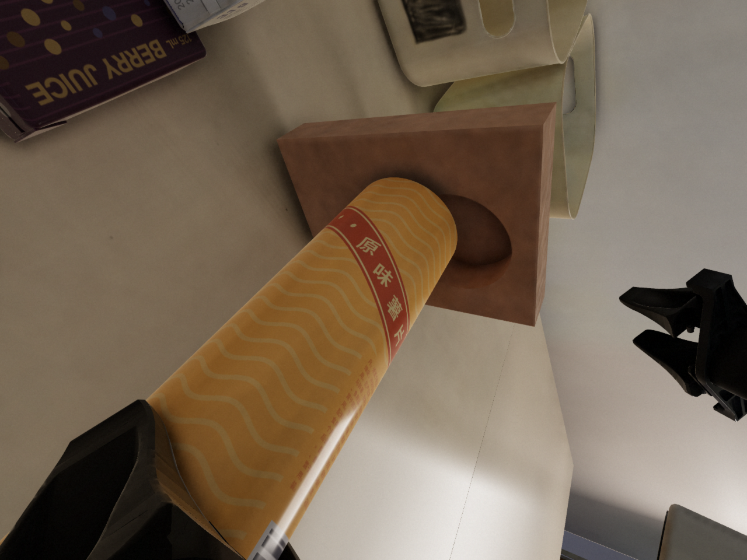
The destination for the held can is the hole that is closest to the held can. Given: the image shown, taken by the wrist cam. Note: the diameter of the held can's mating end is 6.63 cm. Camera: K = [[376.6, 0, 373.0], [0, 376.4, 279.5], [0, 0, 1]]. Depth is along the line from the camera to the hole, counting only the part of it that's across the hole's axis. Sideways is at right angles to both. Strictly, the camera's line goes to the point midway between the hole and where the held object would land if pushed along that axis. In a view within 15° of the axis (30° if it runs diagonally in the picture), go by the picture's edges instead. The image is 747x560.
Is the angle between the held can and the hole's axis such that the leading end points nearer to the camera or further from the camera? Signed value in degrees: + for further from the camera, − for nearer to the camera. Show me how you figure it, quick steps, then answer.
If it were straight, the held can would be seen about 43° from end-on
It's seen about 42° from end-on
Its rear end leans 43 - 42 = 1° nearer to the camera, so its leading end points further from the camera
Answer: 1
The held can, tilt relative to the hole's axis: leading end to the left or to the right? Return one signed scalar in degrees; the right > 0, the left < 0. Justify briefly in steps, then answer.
Leading end at [403, 228]
50 mm back along its center line: [364, 279]
If it were straight, that would be at [361, 279]
The difference has a component of 2.0 px to the right
At about 1.92 px/mm, that's 2.0 / 1.92 = 1.0 mm
Its rear end leans asin(1.0 / 50) = 1° that way, so its leading end points to the left
Answer: -1
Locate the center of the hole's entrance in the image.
[453, 245]
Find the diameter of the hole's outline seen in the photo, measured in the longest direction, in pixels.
113 px
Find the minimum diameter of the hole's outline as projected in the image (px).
87 px
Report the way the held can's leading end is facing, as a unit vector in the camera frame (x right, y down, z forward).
[0.46, -0.62, 0.64]
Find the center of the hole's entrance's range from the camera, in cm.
23.2 cm
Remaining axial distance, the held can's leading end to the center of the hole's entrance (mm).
8.0 mm
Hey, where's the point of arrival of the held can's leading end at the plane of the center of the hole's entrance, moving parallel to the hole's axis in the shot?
[409, 221]
